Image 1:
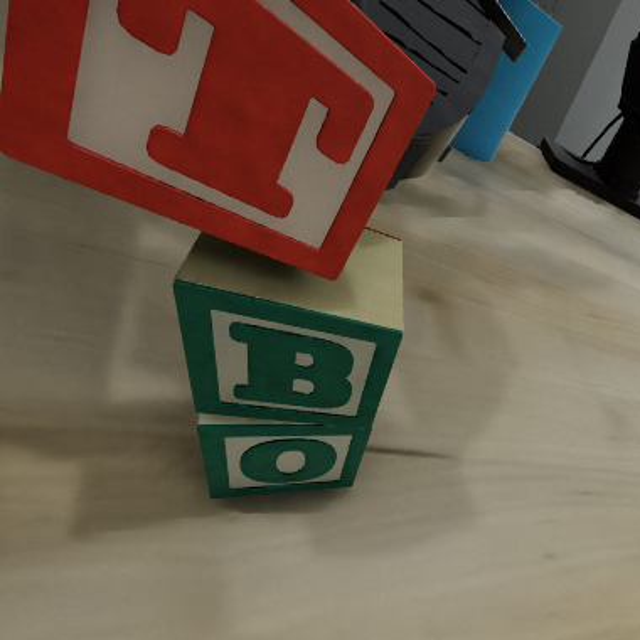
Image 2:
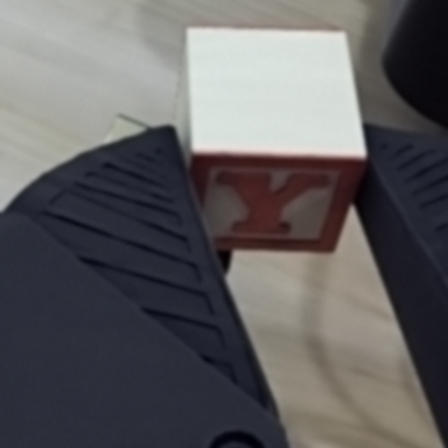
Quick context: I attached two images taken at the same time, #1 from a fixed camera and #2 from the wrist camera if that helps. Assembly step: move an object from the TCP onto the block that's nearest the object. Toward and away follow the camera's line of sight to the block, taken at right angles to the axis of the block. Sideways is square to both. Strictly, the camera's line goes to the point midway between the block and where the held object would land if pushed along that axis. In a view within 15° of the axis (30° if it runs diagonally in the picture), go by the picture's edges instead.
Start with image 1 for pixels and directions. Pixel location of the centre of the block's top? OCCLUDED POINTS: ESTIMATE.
[315, 254]
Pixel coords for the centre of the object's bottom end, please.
[206, 182]
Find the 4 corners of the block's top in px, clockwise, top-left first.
[229, 178], [403, 239], [405, 334], [168, 281]
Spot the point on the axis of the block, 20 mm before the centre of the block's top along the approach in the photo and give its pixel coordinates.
[330, 130]
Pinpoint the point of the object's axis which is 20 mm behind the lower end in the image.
[256, 30]
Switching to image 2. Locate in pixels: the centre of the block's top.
[171, 187]
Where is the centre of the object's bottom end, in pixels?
[250, 185]
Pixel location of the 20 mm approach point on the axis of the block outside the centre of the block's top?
[209, 118]
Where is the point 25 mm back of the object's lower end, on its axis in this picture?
[268, 103]
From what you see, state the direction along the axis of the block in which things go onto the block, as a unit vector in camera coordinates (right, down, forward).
[-0.29, 0.70, 0.65]
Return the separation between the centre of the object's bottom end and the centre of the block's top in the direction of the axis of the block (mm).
7 mm
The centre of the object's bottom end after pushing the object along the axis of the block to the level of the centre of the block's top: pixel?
[235, 208]
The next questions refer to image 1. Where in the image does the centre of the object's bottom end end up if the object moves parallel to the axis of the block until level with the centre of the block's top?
[210, 228]
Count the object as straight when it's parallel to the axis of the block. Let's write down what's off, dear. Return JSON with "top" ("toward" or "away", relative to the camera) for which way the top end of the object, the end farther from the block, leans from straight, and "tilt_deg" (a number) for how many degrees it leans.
{"top": "away", "tilt_deg": 8.5}
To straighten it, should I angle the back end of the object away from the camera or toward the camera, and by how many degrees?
Toward the camera, 8.5 degrees
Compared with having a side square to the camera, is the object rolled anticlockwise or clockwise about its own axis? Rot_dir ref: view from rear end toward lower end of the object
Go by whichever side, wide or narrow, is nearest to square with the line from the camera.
Anticlockwise
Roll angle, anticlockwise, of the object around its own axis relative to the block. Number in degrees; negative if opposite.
12.9
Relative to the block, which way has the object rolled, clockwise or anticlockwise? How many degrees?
Anticlockwise, 12.9°
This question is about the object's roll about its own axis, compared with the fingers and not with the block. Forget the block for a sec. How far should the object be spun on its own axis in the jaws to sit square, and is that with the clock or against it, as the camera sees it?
5.1 degrees against the clock
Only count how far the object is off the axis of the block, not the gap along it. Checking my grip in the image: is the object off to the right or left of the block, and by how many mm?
Left, 14 mm
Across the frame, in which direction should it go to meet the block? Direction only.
right
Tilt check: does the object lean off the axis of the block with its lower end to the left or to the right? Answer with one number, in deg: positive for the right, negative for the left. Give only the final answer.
-15.9
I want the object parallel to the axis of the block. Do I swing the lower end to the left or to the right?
Right
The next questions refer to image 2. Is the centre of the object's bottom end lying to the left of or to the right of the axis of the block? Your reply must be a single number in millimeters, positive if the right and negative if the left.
13
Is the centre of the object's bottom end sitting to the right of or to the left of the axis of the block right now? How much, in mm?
Right, 13 mm
